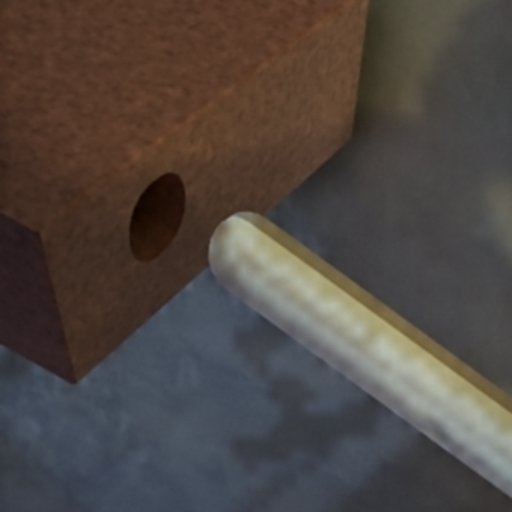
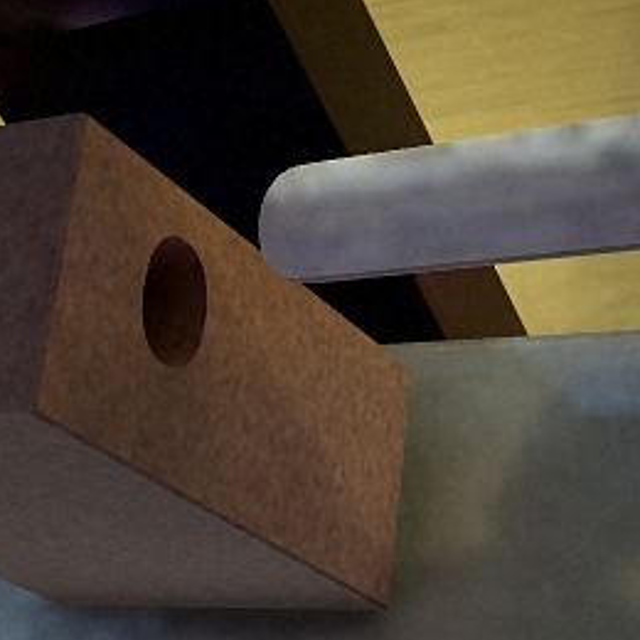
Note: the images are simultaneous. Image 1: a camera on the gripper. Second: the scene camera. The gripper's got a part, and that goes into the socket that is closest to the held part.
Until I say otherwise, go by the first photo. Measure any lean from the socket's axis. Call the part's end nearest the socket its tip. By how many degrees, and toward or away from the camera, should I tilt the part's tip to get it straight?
2 degrees, toward the camera.

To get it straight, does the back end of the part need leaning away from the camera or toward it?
Away from the camera

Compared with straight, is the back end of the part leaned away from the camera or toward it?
Toward the camera

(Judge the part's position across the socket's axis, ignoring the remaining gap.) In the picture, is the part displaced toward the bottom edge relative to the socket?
No

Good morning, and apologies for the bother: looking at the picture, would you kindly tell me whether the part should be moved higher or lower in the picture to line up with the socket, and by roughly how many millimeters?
Lower, by 2.0 mm

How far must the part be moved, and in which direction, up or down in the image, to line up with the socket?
2.0 mm down

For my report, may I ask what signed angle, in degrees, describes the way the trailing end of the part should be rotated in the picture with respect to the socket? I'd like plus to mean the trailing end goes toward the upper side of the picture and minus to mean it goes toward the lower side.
+6°

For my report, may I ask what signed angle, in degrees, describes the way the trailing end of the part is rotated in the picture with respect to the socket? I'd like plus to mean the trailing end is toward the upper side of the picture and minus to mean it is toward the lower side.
-6°

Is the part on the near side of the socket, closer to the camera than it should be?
Yes
